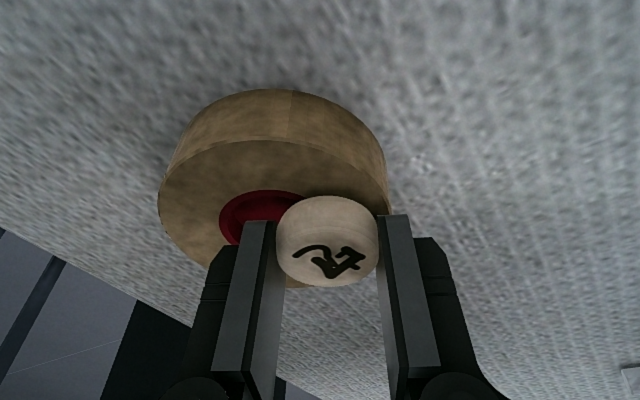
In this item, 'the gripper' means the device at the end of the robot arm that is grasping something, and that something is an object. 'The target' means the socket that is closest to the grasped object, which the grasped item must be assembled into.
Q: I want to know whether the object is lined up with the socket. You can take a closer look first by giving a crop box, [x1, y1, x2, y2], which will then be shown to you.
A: [150, 10, 520, 380]
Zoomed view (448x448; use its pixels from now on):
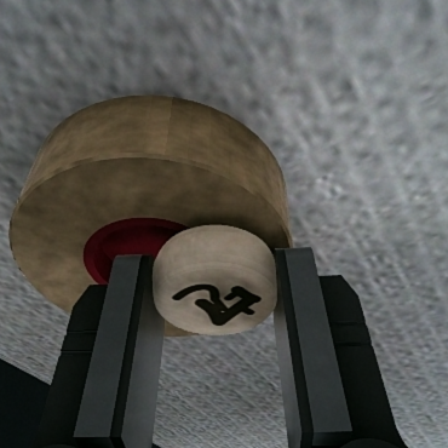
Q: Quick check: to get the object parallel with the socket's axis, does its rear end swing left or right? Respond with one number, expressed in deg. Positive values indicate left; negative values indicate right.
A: +1
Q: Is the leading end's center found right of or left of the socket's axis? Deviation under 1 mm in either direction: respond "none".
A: Right
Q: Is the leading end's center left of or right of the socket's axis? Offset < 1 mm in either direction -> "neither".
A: Right
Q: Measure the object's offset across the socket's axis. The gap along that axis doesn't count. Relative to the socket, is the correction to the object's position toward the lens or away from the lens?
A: Away from the lens
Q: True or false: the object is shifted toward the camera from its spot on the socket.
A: True
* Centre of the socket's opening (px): (152, 265)
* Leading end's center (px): (215, 260)
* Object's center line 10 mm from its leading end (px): (214, 301)
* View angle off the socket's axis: 52 degrees
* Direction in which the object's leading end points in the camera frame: [0.02, -0.74, 0.67]
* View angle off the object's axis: 51 degrees
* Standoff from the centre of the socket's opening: 0.45 cm
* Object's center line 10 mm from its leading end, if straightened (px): (214, 300)
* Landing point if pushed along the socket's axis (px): (215, 244)
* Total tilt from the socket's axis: 1 degree
